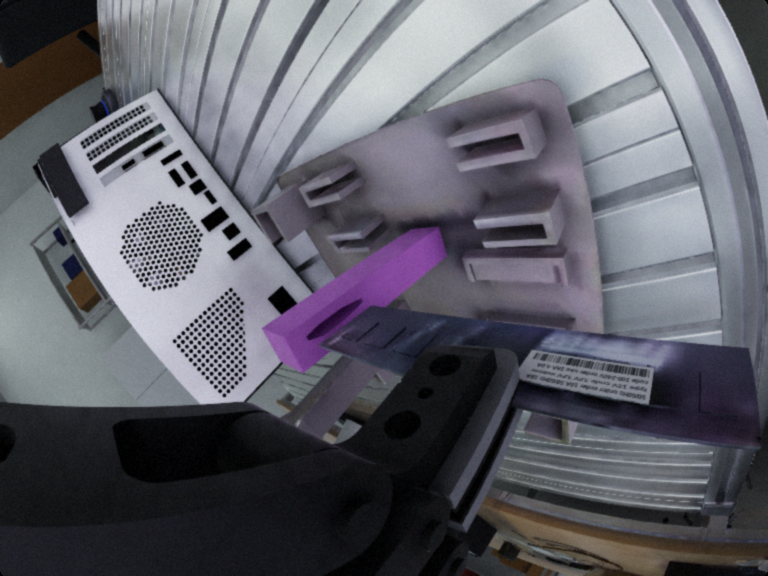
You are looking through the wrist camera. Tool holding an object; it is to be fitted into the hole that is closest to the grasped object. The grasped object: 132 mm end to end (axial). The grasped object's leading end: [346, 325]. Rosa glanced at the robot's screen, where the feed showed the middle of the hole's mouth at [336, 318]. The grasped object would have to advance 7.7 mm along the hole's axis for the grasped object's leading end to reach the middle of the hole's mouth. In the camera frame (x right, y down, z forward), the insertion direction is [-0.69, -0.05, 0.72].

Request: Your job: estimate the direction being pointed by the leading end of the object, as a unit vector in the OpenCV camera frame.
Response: [-0.69, -0.06, 0.72]
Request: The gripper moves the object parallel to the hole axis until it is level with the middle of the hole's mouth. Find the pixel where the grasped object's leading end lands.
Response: [335, 322]
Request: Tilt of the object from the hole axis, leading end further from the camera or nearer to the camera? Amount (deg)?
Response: 0°
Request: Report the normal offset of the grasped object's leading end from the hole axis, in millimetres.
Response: 1.7
